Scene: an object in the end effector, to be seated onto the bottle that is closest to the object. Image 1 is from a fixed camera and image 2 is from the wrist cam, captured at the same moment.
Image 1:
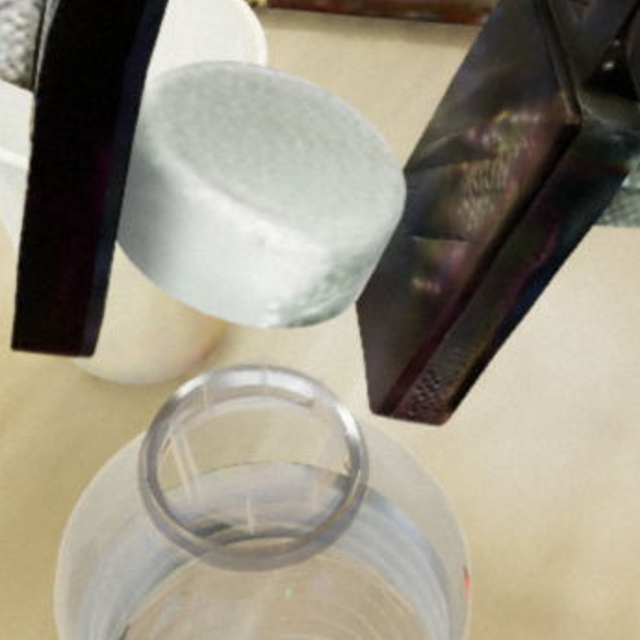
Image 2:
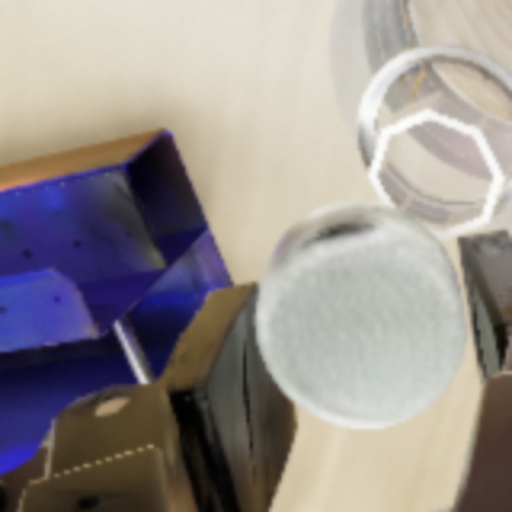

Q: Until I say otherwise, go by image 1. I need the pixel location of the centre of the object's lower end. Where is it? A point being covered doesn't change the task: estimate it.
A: (240, 230)
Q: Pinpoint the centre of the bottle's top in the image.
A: (256, 425)
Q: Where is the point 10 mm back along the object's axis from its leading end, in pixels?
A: (270, 146)
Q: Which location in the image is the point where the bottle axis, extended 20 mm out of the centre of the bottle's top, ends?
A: (250, 323)
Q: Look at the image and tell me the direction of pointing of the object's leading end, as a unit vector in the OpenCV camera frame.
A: [-0.32, 0.66, 0.68]
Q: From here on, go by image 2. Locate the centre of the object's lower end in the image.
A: (361, 300)
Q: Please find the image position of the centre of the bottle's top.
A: (435, 176)
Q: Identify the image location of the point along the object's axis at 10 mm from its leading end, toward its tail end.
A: (358, 324)
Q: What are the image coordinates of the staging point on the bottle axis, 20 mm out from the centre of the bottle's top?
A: (397, 232)
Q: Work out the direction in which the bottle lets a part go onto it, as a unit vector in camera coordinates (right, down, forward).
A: [0.26, -0.51, 0.82]
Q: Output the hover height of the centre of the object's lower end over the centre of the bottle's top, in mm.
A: 36.6 mm
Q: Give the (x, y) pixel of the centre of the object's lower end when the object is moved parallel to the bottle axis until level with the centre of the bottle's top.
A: (434, 187)
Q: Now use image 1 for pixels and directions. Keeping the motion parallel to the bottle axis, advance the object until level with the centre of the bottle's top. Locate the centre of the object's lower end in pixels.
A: (253, 438)
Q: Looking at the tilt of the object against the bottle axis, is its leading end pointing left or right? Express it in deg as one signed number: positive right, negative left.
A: -18
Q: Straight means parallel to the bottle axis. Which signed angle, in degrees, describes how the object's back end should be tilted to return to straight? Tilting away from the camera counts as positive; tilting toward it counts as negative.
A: -8°
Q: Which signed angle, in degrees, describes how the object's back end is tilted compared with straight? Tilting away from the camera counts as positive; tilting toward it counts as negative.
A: +8°
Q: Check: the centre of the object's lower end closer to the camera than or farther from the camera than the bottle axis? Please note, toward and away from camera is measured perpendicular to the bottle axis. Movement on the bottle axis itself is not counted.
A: closer
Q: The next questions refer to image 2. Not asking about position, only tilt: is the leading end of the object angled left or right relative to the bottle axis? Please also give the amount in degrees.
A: left, 16°
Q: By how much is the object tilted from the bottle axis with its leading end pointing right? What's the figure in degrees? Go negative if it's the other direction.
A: -16
